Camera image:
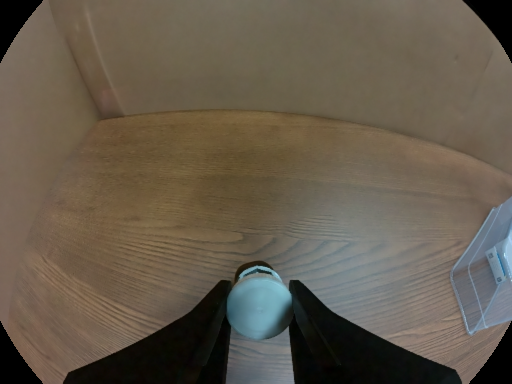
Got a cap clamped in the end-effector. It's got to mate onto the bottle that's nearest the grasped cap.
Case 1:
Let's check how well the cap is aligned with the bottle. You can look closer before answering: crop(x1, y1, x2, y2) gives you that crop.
crop(160, 220, 310, 370)
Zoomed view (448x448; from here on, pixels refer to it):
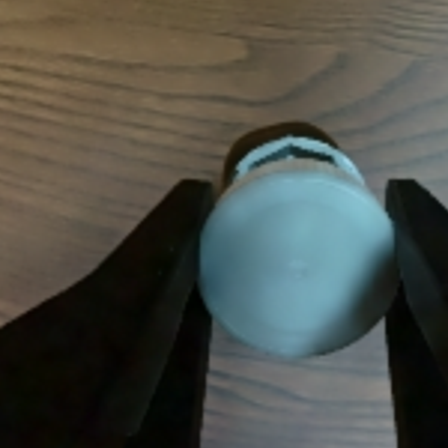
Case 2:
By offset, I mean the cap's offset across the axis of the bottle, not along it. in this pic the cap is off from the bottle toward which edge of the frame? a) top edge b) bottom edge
b
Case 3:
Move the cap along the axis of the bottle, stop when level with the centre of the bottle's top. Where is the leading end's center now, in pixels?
(297, 246)
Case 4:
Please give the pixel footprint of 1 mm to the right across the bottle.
5.6
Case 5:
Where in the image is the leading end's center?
(297, 245)
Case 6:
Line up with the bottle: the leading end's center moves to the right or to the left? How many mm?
0.4 mm left
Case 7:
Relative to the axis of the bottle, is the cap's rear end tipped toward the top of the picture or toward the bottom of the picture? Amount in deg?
14.5 degrees down
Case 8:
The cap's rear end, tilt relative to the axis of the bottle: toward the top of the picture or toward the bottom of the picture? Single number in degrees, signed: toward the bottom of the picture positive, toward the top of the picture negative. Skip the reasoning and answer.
14.5
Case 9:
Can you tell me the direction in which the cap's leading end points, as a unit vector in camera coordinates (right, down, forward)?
[0.01, 0.33, 0.94]
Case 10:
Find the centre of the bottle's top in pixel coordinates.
(295, 201)
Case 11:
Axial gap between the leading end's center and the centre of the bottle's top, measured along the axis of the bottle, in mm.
Hard to tell when looking along the axis: roughly 0 to 10 mm. A look from the side would help.
